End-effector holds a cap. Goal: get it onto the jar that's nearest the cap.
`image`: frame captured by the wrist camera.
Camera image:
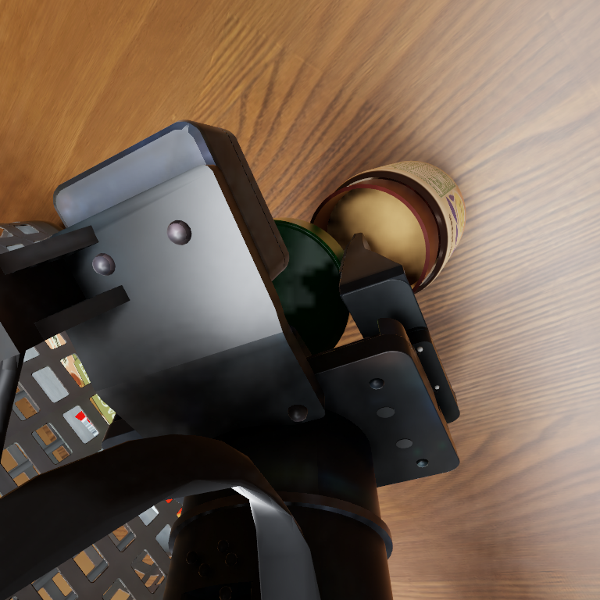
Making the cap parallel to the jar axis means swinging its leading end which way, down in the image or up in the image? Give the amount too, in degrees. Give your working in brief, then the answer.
Leading end at (284, 290)
10 mm back along its center line: (278, 295)
If it were straight, that would be at (272, 298)
The difference has a component of 4.2 px up in the image
At about 2.12 px/mm, that's 4.2 / 2.12 = 2.0 mm
Its rear end leans asin(2.0 / 10) = 12° that way, so its leading end points down in the image
Answer: Up, 12 degrees
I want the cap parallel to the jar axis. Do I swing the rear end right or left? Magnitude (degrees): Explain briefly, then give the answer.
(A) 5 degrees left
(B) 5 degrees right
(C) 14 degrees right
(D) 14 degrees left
Leading end at (284, 290)
10 mm back along its center line: (278, 295)
If it were straight, that would be at (272, 298)
The difference has a component of 5.1 px right
At about 2.02 px/mm, that's 5.1 / 2.02 = 2.5 mm
Its rear end leans asin(2.5 / 10) = 14° that way, so its leading end points left
Answer: D
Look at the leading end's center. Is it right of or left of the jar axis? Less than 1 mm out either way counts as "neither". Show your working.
Leading end at (284, 290), jar at (364, 250)
Gap along the axis ≈ 24.7 mm
Pushed straight on, it lands at (308, 274)
Its miss has a component of 54.8 px left
Scale that way ≈ 1.94 px/mm
Offset = 54.8 / 1.94 = 28.2 mm
Answer: Left
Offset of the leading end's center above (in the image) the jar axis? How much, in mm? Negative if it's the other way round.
-16.6
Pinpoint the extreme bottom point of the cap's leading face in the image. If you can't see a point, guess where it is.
(281, 359)
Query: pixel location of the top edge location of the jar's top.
(368, 183)
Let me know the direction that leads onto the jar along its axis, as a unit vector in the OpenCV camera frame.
[0.47, -0.35, 0.81]
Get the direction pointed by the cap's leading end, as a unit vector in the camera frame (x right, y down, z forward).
[0.22, -0.20, 0.95]
